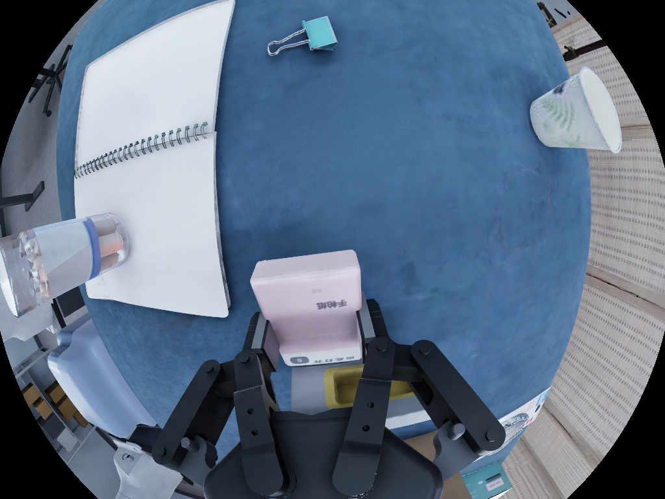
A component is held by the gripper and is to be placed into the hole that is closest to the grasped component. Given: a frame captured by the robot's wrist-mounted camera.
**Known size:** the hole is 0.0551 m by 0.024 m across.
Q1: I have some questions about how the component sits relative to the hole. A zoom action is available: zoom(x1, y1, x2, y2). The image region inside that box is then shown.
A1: zoom(160, 219, 440, 499)
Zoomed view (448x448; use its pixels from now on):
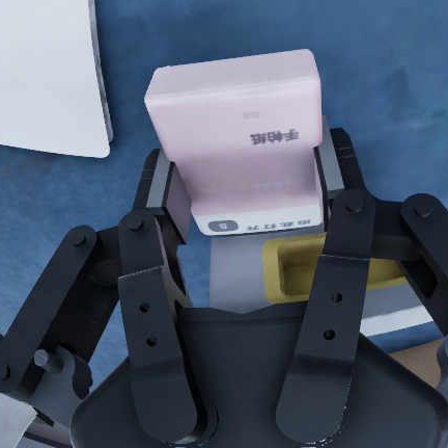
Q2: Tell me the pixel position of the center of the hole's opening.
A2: (347, 260)
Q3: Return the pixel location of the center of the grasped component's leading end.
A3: (262, 213)
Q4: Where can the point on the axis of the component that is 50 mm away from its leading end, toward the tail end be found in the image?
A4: (241, 130)
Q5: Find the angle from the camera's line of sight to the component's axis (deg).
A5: 36°
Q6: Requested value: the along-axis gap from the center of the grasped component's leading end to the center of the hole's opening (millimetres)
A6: 1 mm
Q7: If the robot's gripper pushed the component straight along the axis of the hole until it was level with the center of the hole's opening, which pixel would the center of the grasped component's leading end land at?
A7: (262, 215)
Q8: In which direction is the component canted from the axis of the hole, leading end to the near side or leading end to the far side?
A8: Near side
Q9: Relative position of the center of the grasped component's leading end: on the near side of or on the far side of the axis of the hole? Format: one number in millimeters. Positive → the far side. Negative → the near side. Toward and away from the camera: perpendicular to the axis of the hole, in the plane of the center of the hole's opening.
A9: 27
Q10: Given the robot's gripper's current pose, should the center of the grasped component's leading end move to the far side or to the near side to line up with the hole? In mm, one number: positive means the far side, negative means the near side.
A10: -27
